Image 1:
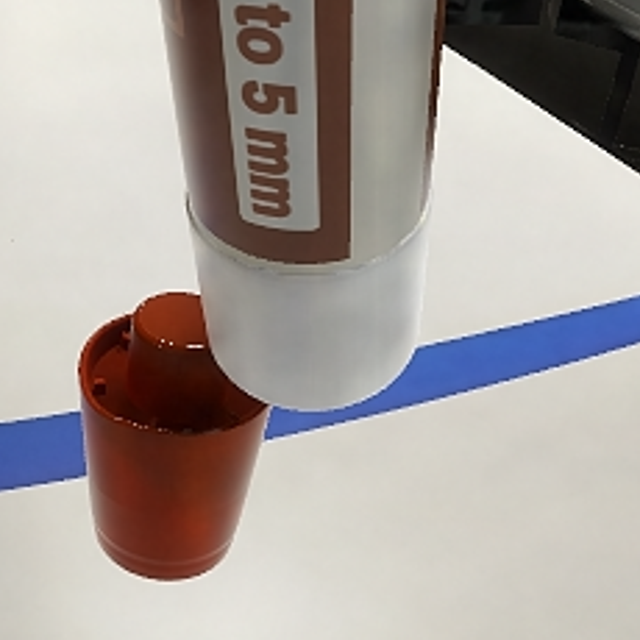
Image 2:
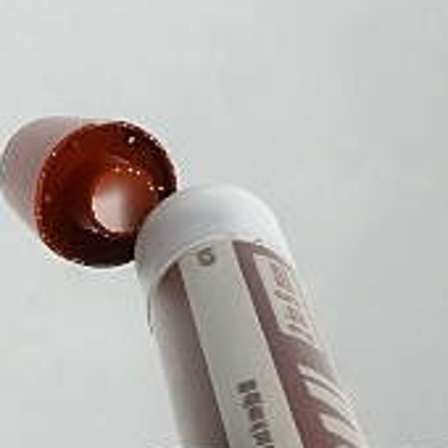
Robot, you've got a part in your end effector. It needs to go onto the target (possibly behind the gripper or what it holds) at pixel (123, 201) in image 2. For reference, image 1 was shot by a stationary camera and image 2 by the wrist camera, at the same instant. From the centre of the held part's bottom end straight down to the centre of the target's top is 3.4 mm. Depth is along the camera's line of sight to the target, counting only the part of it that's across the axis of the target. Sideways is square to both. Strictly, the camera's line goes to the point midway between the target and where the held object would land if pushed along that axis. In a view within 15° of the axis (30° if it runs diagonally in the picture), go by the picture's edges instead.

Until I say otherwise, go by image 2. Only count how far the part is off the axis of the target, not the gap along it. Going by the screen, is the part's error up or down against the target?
The error is down on the screen.
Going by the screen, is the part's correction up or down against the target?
The correction is up on the screen.
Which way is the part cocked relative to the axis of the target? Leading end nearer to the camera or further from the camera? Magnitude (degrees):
8 degrees further
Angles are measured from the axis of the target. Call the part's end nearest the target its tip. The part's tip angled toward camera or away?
away
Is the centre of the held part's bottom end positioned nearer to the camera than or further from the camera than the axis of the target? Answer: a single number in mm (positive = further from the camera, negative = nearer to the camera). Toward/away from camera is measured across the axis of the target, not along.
+11.3
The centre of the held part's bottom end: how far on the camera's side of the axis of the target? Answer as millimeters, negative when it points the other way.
-11.3
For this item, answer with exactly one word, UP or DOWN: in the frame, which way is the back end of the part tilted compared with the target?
DOWN
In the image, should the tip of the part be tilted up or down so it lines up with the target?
down
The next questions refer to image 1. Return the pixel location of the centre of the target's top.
[183, 318]
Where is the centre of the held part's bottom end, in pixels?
[313, 323]
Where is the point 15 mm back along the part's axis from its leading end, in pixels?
[309, 196]
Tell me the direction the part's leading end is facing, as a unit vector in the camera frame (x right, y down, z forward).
[0.02, 0.74, 0.67]
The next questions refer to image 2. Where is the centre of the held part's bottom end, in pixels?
[208, 251]
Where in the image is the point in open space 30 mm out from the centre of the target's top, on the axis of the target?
[219, 241]
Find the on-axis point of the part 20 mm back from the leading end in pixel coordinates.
[230, 321]
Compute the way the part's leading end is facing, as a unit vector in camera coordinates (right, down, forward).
[-0.01, -0.42, 0.91]
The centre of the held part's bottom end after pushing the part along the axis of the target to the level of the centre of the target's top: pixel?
[197, 247]
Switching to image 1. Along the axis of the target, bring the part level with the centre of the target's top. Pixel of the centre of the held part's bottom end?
[306, 355]
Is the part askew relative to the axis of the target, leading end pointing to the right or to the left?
right
